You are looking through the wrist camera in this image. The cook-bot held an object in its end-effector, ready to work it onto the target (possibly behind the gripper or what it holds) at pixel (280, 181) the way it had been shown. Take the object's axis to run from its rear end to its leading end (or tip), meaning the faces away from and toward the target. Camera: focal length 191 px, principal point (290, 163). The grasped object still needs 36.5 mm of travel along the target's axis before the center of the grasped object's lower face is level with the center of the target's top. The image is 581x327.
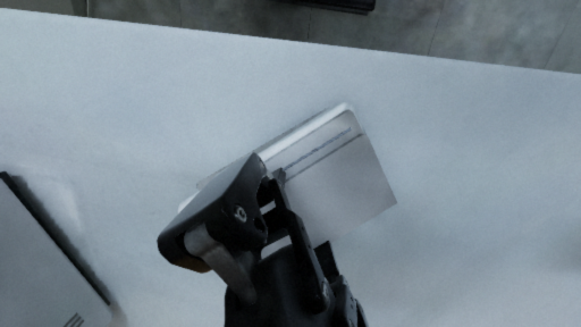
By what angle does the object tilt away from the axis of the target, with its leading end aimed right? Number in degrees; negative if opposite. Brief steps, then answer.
Leading end at (288, 196)
20 mm back along its center line: (291, 206)
If it were straight, that would be at (288, 208)
The difference has a component of 2.6 px right
At about 1.18 px/mm, that's 2.6 / 1.18 = 2.2 mm
Its rear end leans asin(2.2 / 20) = 6° that way, so its leading end points left
So: -6
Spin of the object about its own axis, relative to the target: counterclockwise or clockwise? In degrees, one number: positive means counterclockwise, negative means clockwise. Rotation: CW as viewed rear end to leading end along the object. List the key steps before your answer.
Across its leading end, its midline runs from (210, 245) to (369, 146)
Matched to the target, that would run from (209, 243) to (370, 148)
So it's rolled about 1° counterclockwise
So: 1
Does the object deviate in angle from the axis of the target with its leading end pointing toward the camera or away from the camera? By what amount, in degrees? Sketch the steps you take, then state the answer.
Leading end at (288, 196)
20 mm back along its center line: (291, 206)
If it were straight, that would be at (288, 208)
The difference has a component of 2.1 px toward the camera
At about 1.01 px/mm, that's 2.1 / 1.01 = 2.1 mm
Its rear end leans asin(2.1 / 20) = 6° that way, so its leading end points away from the camera
So: Away, 6°
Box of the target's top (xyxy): [193, 103, 368, 240]
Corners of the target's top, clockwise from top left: (193, 184), (332, 103), (368, 178), (240, 240)
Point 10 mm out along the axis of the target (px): (279, 185)
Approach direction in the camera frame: [0.00, -0.35, 0.94]
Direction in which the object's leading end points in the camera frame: [-0.12, -0.25, 0.96]
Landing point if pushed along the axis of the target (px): (289, 180)
